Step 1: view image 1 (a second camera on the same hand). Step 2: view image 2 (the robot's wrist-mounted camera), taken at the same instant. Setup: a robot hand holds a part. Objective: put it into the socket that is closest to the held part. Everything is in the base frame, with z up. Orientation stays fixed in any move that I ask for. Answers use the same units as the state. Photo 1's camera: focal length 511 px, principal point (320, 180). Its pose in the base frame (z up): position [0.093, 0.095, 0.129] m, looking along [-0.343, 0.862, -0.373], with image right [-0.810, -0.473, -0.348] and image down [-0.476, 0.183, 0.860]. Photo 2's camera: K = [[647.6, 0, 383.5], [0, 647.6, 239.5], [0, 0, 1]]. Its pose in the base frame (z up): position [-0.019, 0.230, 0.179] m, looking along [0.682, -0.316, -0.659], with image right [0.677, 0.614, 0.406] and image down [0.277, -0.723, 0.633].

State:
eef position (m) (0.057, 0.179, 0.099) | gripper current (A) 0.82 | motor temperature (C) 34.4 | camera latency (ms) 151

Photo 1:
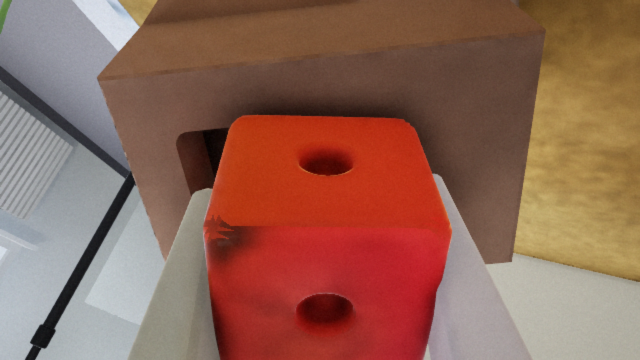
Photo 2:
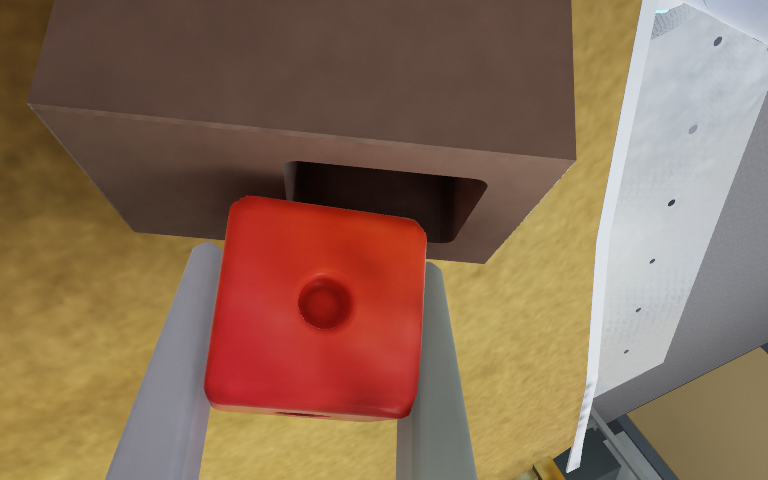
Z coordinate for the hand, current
0.099

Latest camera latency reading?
151 ms

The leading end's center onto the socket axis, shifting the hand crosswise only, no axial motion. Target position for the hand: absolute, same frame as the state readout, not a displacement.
(0.062, 0.187, 0.105)
